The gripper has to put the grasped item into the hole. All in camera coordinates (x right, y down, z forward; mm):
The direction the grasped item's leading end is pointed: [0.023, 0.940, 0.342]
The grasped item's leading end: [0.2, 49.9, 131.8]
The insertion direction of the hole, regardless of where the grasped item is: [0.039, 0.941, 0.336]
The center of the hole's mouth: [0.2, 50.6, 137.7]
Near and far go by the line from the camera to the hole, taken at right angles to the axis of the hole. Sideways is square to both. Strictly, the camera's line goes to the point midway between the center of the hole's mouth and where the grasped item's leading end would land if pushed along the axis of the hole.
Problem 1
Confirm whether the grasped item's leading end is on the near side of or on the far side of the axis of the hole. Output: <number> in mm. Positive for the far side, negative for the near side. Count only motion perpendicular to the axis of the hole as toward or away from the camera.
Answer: -5.4
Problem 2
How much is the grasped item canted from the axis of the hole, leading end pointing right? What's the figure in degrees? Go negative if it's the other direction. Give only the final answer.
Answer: -1
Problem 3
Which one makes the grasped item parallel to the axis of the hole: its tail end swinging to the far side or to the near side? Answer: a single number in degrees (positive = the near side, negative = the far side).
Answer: 0
